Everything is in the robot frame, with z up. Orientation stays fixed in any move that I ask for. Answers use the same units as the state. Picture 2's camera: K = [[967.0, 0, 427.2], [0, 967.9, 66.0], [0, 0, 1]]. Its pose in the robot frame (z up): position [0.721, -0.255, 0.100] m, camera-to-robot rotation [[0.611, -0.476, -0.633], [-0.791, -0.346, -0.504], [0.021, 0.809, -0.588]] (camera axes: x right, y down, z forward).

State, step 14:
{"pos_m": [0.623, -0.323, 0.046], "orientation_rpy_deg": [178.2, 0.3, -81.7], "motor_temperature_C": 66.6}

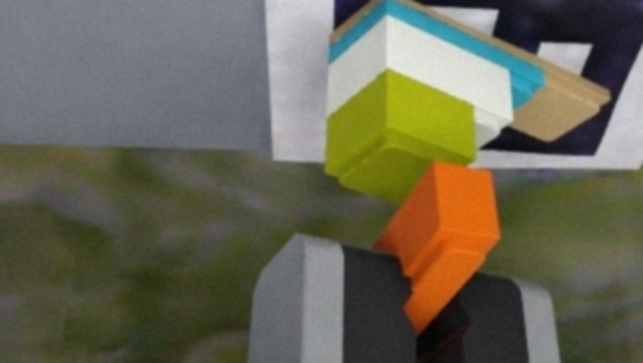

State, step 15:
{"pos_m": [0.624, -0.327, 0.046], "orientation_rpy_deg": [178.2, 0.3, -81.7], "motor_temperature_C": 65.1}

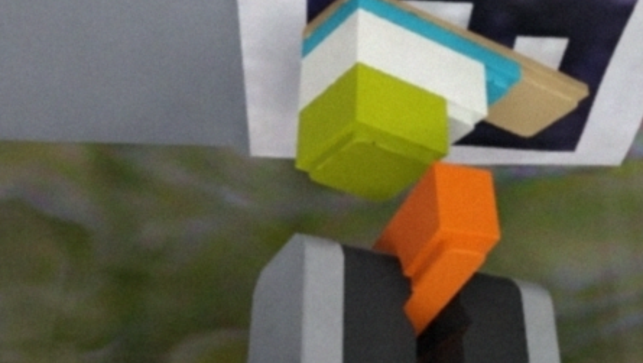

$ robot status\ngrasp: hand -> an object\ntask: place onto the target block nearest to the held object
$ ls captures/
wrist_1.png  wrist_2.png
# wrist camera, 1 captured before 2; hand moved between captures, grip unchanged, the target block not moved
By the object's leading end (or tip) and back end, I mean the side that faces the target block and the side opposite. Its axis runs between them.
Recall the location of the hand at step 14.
[0.623, -0.323, 0.046]
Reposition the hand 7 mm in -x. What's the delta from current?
[-0.007, 0.000, 0.000]
